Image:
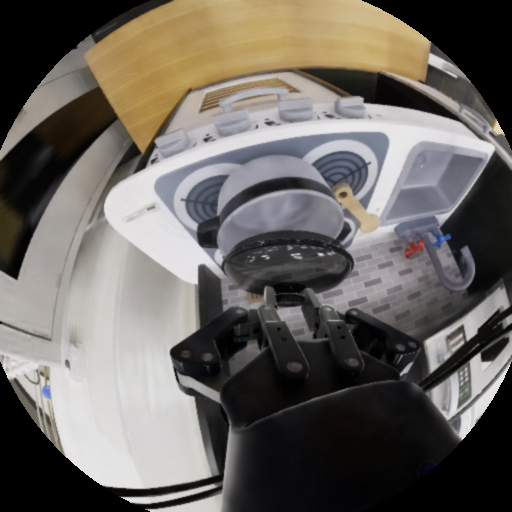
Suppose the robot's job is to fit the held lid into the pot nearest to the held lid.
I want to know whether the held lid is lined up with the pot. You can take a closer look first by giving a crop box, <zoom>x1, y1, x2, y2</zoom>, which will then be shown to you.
<zoom>190, 140, 400, 350</zoom>
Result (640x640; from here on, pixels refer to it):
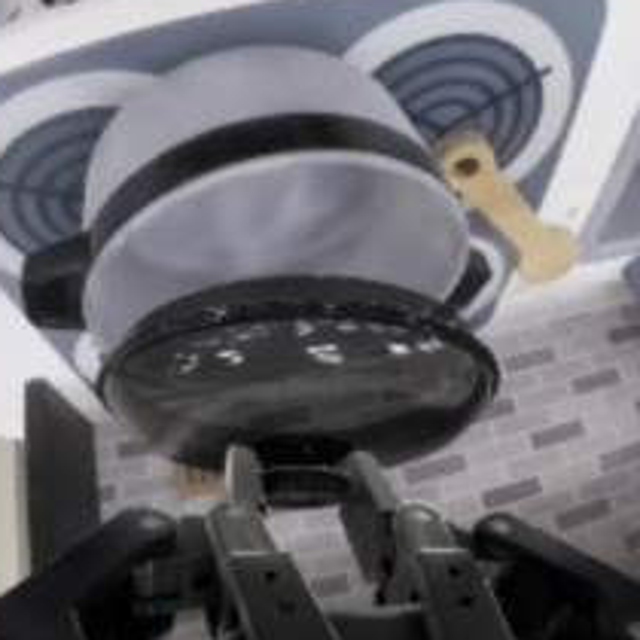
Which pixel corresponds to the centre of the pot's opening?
(284, 303)
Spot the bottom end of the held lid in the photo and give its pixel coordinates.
(298, 374)
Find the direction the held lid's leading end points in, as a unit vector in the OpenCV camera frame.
[0.05, -0.90, 0.44]
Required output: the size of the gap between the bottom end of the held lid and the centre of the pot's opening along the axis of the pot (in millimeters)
21.9
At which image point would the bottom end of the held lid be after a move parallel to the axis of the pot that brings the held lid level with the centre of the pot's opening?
(283, 314)
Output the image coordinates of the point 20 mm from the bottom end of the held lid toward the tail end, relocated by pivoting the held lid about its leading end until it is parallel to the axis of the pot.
(312, 435)
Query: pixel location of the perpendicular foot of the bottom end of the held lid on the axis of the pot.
(300, 364)
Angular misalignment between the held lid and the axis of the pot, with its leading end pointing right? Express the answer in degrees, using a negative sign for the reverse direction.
11
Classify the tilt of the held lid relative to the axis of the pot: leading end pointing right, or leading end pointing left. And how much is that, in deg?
11° right
